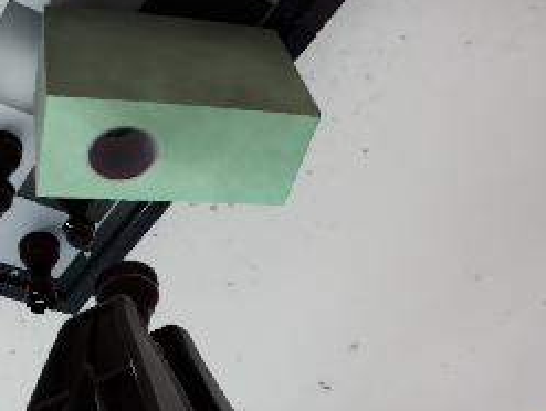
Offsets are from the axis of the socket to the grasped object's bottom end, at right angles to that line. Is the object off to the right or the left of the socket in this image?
The left

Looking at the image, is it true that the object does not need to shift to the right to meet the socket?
No

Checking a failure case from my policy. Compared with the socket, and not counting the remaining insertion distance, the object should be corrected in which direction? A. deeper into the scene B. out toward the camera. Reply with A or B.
B

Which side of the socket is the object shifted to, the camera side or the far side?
The far side, 9.6 mm.

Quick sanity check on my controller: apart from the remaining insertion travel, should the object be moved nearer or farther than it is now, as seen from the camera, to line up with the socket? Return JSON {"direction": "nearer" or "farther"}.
{"direction": "nearer"}
